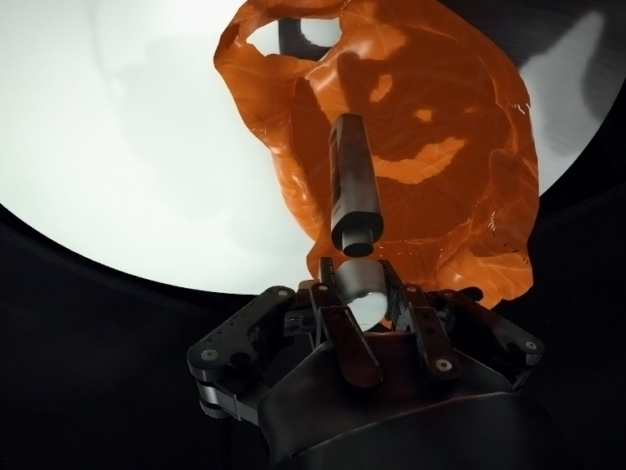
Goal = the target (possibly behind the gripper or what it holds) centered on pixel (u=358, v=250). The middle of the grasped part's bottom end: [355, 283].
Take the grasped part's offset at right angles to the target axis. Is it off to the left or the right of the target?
left

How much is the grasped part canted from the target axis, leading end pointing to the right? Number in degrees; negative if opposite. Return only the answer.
-2

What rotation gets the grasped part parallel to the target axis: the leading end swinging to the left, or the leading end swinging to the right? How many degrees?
right, 2°

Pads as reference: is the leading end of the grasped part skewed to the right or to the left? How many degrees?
0°

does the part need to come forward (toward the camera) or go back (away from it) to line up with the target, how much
forward, 8 mm

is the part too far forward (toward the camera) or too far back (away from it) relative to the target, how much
too far back, 8 mm

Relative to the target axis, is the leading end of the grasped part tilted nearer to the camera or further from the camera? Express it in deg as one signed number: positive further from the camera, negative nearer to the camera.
13
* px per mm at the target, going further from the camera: 0.8
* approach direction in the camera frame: [0.02, -0.85, 0.53]
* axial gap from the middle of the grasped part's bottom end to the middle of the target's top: 17 mm
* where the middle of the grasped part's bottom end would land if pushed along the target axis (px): [354, 257]
